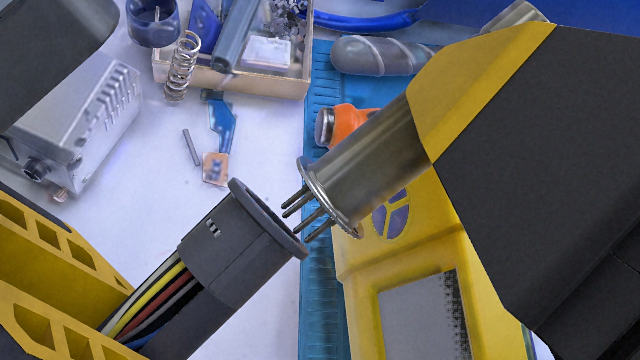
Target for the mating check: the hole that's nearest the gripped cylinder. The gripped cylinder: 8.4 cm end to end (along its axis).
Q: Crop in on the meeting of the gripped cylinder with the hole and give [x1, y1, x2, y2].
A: [200, 60, 480, 340]
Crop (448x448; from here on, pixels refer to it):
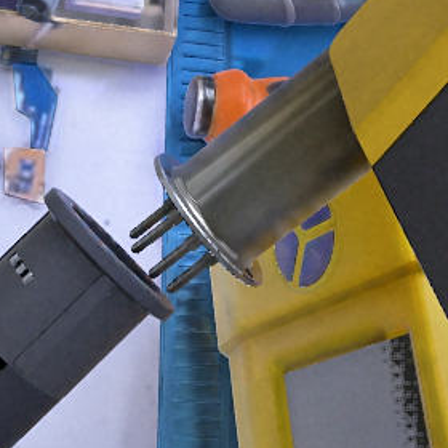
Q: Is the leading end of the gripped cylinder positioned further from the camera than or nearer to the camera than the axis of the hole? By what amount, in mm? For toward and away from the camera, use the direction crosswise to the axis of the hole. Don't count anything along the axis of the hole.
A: Unclear from this view: probably between 2 mm further and 19 mm further. A closer look or another angle would help.
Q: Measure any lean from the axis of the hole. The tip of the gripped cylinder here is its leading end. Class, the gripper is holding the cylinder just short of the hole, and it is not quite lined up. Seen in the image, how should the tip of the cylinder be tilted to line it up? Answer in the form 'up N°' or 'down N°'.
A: down 6°
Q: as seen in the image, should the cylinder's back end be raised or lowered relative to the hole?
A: it should be raised.
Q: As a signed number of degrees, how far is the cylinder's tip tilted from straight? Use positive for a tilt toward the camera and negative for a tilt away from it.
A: -13°
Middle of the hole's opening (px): (115, 248)
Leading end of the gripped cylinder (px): (151, 264)
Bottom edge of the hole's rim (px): (158, 292)
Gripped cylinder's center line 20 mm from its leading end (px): (239, 195)
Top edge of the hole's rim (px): (72, 204)
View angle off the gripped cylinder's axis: 75 degrees
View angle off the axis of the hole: 86 degrees
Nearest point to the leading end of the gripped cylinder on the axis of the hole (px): (125, 238)
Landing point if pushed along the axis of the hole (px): (142, 273)
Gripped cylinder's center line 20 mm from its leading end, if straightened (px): (232, 185)
